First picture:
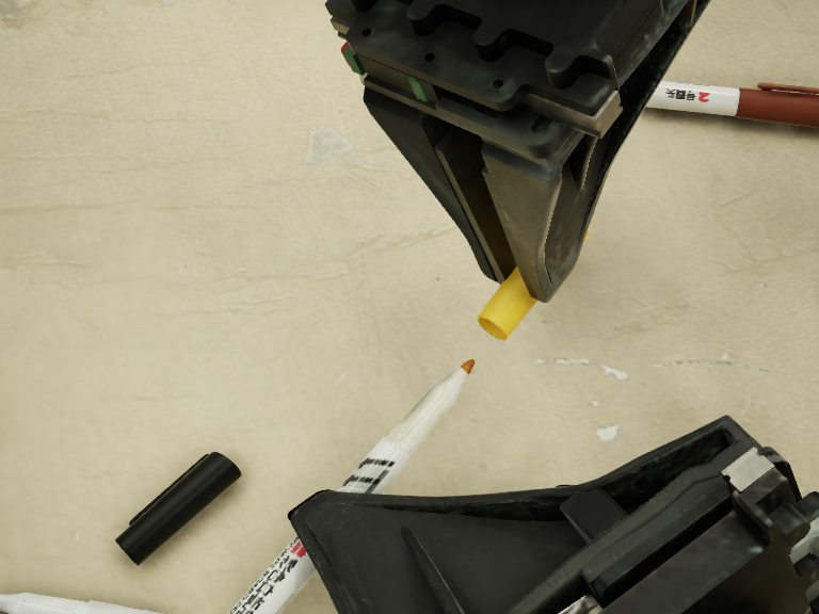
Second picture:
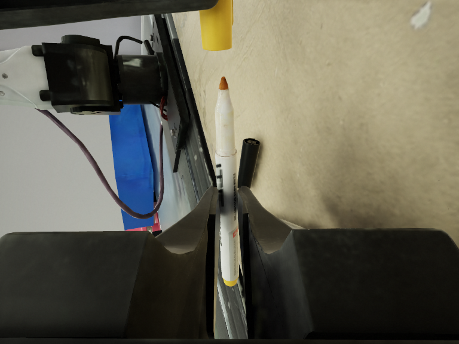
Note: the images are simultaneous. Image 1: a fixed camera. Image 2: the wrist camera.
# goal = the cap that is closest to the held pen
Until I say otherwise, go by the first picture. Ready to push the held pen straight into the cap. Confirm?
No. Swing the held pen's tail end 3.2° right, pivoting on its leading end. Then push it straight in.
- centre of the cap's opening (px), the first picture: (491, 328)
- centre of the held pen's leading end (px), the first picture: (473, 359)
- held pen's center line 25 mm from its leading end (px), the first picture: (417, 425)
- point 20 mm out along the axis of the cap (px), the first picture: (450, 382)
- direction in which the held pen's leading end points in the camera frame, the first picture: [0.65, -0.72, 0.25]
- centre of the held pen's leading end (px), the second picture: (223, 76)
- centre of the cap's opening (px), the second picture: (217, 47)
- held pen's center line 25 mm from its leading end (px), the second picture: (225, 134)
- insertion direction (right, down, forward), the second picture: [-0.03, -0.84, -0.54]
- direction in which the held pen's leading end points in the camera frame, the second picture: [-0.02, -0.80, -0.60]
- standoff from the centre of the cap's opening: 10.3 mm
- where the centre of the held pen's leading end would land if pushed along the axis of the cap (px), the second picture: (222, 47)
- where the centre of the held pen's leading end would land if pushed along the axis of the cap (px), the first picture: (494, 332)
